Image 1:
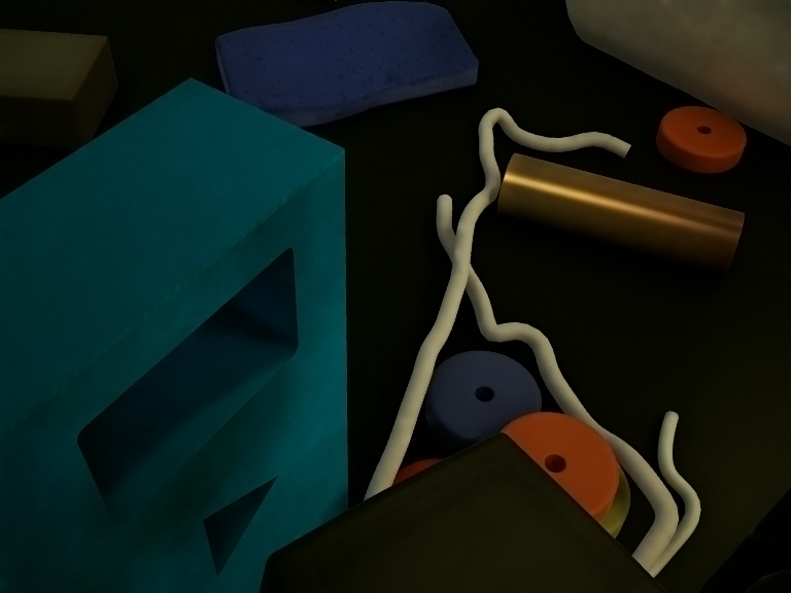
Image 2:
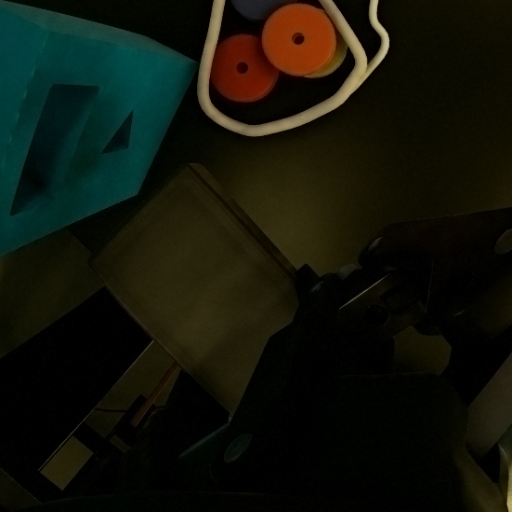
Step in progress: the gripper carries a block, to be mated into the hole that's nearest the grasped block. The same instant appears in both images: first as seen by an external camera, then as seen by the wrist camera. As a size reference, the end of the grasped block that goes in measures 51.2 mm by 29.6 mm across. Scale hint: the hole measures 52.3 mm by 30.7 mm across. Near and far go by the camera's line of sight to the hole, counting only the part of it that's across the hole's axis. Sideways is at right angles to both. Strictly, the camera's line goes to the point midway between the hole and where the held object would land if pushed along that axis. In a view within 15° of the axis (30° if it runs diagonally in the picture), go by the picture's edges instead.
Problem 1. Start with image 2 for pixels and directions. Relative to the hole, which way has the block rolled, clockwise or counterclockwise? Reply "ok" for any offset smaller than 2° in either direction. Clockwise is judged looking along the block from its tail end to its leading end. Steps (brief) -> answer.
Across its leading end, its midline runs from (97, 252) to (192, 160)
Matched to the hole, that would run from (104, 248) to (188, 161)
So it's rolled about 13° clockwise
=> clockwise
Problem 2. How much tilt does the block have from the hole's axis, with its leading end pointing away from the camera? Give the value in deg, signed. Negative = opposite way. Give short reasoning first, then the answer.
If it were straight, the block would be seen about 73° from end-on
It's seen about 83° from end-on
Its tail end leans 83 - 73 = 10° away from the camera, so its leading end points towards the camera
=> -10
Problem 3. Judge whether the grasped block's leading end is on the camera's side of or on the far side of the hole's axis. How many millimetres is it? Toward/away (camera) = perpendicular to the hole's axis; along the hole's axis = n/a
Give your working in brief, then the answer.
Image 2: leading end at (142, 208), hole at (54, 149)
Image 1: leading end at (374, 533), hole at (205, 385)
Let g be the gap along the axis, d the offset away from image 2's camera, and s the offset downward in image 2
s ≈ 0.2 mm
In image 2 it looks 38.2 mm out along the axis: 0.86 g + 0.51 d = 38.2
In image 1 it looks 5.8 mm across the axis (down is positive): 0.78 d + 0.62 s = 5.8
Solving: g = 40.1 mm, d = 7.3 mm
=> far side, 7.3 mm
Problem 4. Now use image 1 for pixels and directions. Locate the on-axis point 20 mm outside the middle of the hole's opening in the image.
(292, 439)
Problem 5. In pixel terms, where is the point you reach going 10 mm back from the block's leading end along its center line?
(411, 579)
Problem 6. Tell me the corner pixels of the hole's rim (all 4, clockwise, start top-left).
(75, 435), (292, 244), (300, 349), (115, 533)
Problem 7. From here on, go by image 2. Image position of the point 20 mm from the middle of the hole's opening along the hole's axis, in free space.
(93, 175)
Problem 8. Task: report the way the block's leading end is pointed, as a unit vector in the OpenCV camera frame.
[-0.67, -0.74, -0.02]
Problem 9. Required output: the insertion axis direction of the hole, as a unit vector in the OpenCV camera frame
[-0.85, -0.52, 0.10]
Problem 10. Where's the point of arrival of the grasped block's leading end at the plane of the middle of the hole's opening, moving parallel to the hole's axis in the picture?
(61, 154)
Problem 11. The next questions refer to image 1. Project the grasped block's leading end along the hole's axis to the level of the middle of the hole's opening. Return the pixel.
(197, 418)
